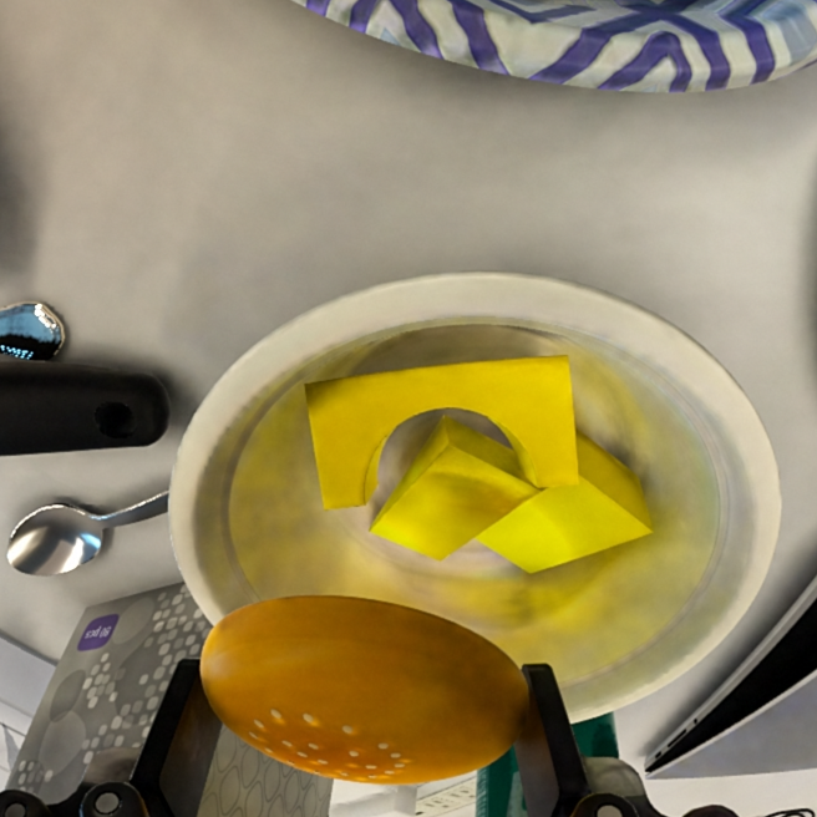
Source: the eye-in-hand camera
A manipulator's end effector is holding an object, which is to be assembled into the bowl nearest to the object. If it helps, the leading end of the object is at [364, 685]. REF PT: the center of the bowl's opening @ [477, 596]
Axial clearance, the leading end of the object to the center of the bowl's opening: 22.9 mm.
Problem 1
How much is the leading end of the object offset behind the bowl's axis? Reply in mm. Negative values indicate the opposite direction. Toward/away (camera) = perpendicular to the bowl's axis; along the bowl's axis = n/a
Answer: 7.6
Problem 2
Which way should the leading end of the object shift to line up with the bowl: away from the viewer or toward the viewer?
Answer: toward
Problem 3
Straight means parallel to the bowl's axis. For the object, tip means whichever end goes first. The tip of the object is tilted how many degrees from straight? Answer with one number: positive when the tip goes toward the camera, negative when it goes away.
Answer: +5°
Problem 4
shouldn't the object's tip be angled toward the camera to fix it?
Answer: no
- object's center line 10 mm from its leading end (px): [359, 726]
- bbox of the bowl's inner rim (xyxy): [196, 318, 752, 723]
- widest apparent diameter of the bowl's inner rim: 556 px
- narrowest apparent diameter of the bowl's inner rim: 403 px
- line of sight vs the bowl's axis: 50°
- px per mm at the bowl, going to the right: 4.1
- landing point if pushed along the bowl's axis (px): [375, 608]
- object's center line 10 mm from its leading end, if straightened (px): [359, 724]
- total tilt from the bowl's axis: 5°
